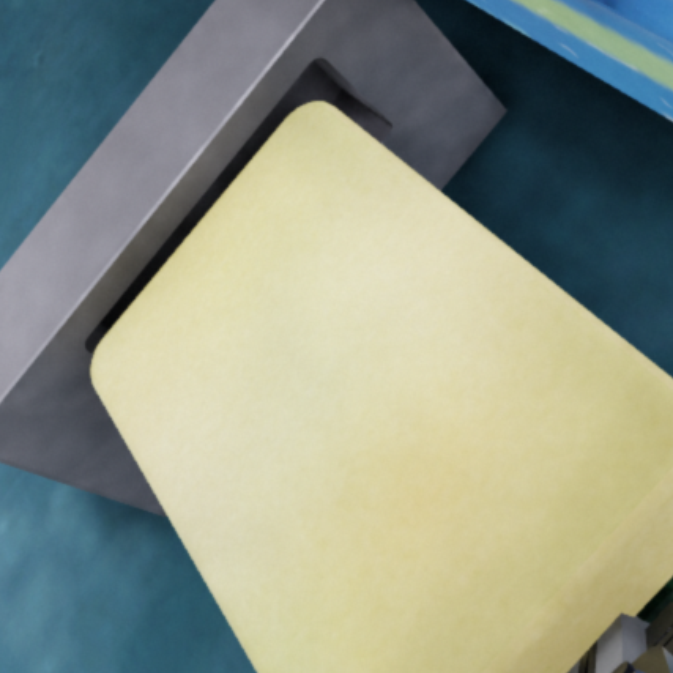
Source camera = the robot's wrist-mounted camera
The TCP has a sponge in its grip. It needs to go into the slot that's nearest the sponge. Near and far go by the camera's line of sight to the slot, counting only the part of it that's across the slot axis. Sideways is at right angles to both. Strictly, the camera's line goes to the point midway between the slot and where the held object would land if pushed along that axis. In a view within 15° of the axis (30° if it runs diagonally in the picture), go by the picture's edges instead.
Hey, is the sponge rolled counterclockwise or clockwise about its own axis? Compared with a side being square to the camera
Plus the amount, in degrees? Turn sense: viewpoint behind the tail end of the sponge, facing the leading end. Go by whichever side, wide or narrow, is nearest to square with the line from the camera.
12° counterclockwise
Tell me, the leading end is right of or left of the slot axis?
left
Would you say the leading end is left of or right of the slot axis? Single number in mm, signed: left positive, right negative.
4.6
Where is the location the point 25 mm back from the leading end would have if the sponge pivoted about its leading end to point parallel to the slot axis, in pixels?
(297, 321)
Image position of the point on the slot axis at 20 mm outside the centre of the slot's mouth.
(292, 283)
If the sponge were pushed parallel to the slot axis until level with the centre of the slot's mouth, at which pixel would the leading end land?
(225, 247)
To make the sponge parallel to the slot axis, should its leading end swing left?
yes
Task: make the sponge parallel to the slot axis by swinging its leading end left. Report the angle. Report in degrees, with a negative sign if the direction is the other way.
2
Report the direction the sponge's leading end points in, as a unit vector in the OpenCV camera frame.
[-0.47, -0.52, 0.72]
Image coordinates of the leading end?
(233, 256)
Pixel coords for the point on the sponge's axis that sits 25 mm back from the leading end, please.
(288, 319)
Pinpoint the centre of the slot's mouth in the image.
(242, 233)
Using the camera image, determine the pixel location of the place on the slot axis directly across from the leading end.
(250, 241)
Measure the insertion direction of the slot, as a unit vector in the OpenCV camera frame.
[-0.54, -0.53, 0.65]
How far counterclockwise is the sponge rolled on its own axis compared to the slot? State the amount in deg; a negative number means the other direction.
0
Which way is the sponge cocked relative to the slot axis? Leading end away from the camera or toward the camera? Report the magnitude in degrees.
5° away
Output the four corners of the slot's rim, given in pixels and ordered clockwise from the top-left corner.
(318, 52), (394, 126), (175, 392), (79, 347)
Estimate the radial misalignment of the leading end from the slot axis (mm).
4.7
